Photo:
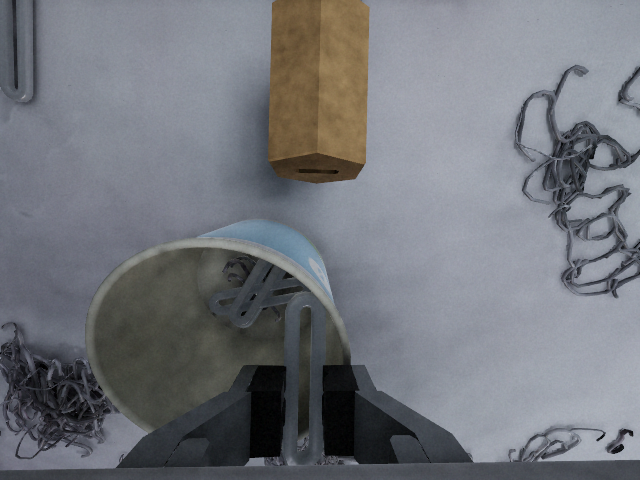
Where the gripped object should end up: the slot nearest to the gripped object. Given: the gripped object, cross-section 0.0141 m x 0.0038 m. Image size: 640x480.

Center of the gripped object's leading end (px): [306, 291]
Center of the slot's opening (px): [316, 171]
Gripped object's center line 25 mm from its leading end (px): [304, 364]
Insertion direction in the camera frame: [0.02, -1.00, 0.01]
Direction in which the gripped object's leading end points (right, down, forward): [0.02, -1.00, 0.02]
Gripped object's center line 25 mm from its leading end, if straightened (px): [304, 364]
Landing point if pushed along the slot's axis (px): [309, 171]
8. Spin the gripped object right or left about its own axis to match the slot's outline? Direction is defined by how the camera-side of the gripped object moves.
Left
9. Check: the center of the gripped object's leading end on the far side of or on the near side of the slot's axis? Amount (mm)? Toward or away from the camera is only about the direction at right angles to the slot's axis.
Far side, 0.7 mm
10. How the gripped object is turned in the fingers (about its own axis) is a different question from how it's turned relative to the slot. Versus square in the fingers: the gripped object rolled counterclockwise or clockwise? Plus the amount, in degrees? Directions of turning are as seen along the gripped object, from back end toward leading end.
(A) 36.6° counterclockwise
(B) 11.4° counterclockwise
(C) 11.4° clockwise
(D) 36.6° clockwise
C
